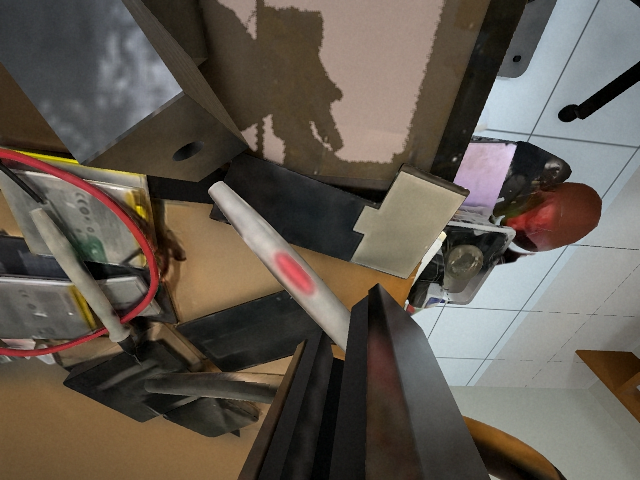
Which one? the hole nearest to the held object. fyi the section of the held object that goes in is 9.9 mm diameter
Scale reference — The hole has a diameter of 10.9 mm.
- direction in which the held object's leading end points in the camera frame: [-0.67, -0.74, 0.00]

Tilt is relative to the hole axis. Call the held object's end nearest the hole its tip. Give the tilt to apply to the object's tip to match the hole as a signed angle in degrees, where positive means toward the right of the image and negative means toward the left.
+7°
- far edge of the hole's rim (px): (192, 156)

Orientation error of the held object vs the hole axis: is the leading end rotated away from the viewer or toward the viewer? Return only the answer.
away

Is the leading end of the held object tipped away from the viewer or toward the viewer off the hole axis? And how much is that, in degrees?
9° away
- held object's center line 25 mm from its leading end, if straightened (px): (259, 250)
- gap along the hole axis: 14 mm
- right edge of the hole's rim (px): (203, 142)
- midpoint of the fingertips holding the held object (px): (357, 342)
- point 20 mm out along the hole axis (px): (225, 204)
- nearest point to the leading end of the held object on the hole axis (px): (214, 188)
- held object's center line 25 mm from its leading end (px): (267, 244)
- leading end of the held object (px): (215, 187)
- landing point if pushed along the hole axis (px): (189, 150)
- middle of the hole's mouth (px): (188, 151)
